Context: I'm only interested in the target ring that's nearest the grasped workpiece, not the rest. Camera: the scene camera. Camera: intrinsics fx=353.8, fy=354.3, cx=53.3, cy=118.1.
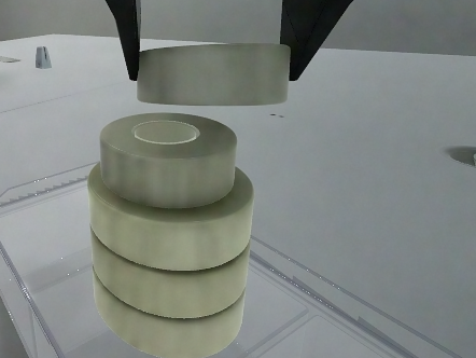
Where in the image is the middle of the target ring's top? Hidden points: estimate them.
(164,131)
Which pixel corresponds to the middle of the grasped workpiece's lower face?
(206,101)
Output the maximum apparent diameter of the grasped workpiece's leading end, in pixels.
150
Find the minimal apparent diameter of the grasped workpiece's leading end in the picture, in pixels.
9
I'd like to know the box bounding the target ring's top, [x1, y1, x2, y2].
[99, 111, 236, 158]
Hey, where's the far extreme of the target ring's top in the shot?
(168,111)
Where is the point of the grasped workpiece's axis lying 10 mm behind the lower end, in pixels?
(207,72)
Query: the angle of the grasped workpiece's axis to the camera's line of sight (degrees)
86
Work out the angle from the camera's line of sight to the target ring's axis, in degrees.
69
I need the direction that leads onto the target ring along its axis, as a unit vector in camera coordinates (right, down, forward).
[0.08, 0.95, 0.31]
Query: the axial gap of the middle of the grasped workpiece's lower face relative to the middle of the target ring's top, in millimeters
10
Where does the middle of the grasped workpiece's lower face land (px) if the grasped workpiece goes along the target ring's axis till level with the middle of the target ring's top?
(204,129)
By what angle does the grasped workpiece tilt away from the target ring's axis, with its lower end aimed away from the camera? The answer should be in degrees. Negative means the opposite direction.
-12
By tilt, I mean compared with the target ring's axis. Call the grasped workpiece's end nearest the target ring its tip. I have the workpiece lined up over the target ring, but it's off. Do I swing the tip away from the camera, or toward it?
Away from the camera.
